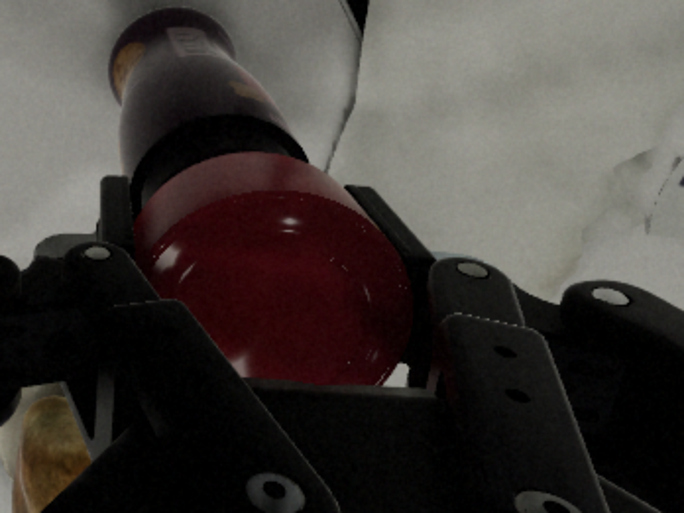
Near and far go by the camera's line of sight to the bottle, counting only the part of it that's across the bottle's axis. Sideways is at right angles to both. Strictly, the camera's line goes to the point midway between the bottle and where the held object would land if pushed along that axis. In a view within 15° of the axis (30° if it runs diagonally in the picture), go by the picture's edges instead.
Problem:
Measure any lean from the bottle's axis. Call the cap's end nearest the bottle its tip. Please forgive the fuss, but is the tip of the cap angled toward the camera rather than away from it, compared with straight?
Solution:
No

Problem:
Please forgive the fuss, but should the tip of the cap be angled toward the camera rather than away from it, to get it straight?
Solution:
Yes

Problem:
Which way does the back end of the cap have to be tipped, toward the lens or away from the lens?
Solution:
Away from the lens

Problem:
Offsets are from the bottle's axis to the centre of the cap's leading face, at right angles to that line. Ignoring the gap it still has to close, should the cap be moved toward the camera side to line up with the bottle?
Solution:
No

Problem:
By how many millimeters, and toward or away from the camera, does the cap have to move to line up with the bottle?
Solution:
12.1 mm away from the camera.
